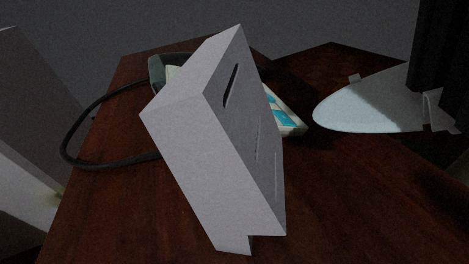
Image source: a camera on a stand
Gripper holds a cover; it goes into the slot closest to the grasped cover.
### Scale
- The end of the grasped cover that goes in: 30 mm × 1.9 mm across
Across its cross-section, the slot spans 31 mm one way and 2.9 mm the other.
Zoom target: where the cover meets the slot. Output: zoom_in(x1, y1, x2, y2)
zoom_in(219, 0, 469, 250)
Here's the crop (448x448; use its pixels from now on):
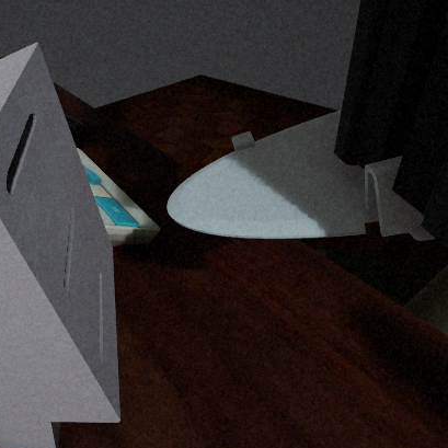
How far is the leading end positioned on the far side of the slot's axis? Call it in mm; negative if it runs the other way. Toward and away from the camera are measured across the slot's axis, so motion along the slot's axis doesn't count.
2
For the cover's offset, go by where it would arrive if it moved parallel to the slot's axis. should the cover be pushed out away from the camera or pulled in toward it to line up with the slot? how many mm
pulled in toward the camera, 2 mm
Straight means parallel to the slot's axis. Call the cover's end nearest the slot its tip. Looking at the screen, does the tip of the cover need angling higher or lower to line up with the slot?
Higher
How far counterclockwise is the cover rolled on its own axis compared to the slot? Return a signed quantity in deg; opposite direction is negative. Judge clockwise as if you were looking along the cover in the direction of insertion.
-5.7
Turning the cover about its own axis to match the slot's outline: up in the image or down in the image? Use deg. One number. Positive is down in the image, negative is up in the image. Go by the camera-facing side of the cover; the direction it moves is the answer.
5.7
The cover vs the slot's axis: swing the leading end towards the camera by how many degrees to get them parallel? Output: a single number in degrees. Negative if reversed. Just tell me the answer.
10.3
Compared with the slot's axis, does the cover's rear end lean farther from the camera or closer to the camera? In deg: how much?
10.3° closer
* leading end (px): (167, 207)
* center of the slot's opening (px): (69, 245)
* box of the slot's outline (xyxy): [64, 207, 74, 296]
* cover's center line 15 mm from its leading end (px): (246, 187)
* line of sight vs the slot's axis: 74.6°
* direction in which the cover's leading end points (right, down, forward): [-0.81, 0.22, 0.54]
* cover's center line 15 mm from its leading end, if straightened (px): (245, 190)
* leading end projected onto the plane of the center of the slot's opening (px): (69, 229)
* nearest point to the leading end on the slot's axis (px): (171, 224)
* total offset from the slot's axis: 5 mm
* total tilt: 10.5°
